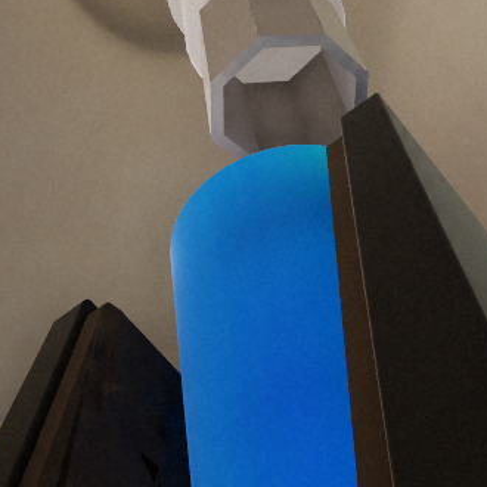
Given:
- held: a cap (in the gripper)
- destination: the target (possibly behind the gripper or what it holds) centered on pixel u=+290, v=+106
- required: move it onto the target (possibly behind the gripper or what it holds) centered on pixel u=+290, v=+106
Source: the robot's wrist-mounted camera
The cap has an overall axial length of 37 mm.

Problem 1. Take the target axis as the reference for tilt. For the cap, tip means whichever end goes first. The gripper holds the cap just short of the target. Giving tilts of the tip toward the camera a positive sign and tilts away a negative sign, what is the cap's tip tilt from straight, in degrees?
+5°

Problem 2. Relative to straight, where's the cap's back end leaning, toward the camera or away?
It's leaning away from the camera.

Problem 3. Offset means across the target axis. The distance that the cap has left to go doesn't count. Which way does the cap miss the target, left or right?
left

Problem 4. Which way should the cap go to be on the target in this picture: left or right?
right

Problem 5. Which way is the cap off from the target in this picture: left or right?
left

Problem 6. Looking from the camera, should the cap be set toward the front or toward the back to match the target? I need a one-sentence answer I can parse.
It should be set toward the front.
